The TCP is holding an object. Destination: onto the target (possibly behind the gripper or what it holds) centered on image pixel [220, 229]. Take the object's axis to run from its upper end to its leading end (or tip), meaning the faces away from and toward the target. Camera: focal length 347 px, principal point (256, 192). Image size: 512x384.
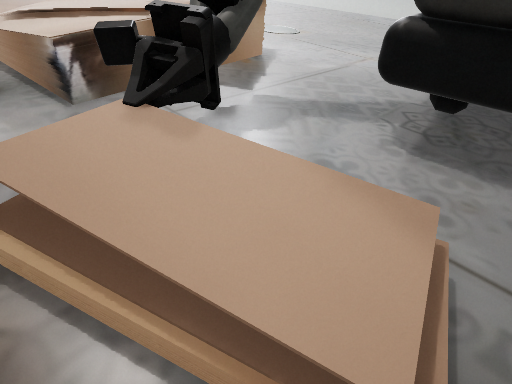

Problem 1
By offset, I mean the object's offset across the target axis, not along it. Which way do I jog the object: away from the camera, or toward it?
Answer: toward
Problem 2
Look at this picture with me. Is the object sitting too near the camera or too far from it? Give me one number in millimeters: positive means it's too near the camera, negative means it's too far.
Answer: -13.9 mm
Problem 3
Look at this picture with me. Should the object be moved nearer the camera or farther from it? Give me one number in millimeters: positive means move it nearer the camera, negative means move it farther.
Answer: +13.9 mm
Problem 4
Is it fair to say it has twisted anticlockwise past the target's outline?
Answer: No
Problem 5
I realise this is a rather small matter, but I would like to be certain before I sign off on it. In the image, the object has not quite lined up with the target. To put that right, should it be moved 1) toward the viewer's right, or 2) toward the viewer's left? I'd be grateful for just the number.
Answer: 1
